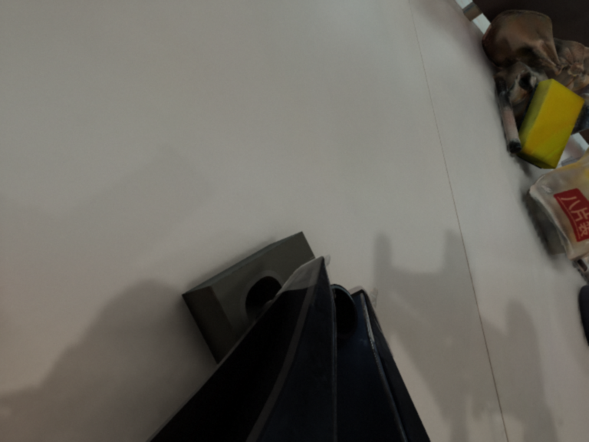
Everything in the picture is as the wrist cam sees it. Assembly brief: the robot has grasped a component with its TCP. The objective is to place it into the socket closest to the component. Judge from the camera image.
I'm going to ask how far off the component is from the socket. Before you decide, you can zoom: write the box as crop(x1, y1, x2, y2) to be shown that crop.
crop(200, 210, 410, 420)
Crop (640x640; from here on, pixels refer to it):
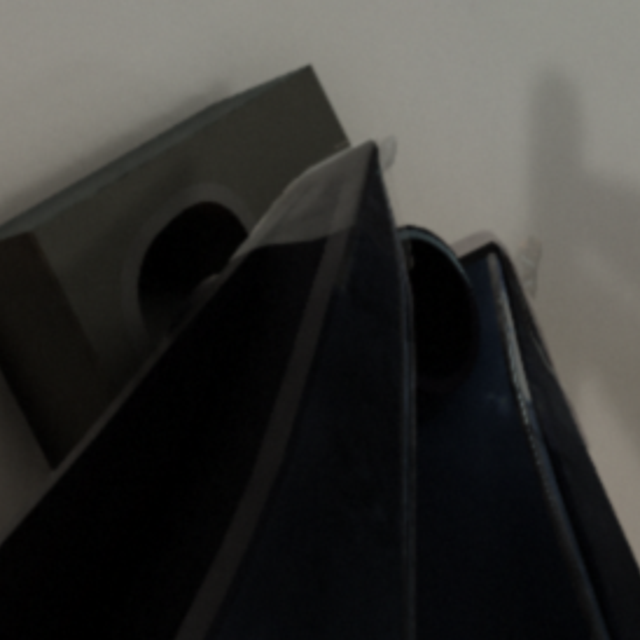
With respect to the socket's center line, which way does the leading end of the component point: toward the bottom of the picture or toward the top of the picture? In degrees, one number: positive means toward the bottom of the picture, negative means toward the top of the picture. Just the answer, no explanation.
6
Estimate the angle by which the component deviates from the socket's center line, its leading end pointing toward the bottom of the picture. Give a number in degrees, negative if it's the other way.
6
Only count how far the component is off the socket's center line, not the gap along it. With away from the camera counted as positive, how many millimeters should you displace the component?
4 mm
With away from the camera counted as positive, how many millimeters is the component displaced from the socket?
-4 mm
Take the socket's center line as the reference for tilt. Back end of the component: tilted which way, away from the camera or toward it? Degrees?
Away from the camera, 4°
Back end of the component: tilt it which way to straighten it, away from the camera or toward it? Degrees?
Toward the camera, 4°
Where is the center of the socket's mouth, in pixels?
x=207, y=284
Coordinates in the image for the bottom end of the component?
x=218, y=353
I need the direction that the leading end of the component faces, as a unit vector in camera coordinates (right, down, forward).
[-0.66, 0.37, 0.66]
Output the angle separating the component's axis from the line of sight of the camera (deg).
39
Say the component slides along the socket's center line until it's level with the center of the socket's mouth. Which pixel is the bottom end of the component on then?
x=182, y=356
